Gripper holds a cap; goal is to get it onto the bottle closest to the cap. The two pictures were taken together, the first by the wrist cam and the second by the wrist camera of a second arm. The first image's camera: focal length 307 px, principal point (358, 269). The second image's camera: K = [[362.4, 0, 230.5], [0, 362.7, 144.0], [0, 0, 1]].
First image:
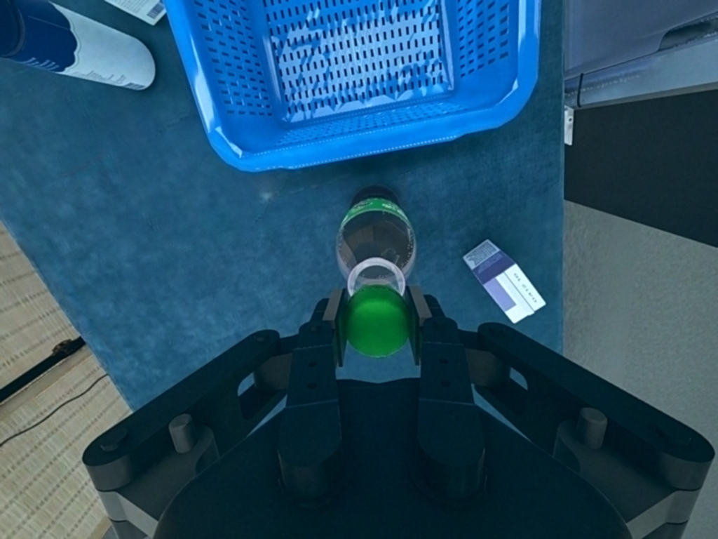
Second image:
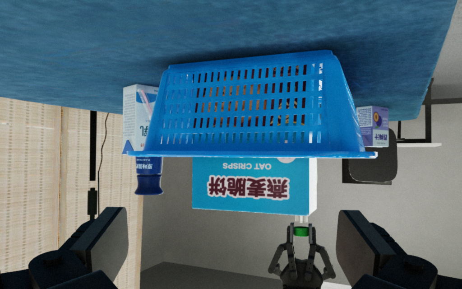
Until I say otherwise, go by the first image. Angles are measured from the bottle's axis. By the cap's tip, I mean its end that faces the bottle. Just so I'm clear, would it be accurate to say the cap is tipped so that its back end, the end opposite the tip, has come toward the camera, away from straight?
Yes
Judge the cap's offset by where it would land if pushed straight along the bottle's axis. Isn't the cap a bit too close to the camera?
No
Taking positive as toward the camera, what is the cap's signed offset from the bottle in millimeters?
-1.6 mm
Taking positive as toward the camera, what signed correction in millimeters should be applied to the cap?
+1.6 mm
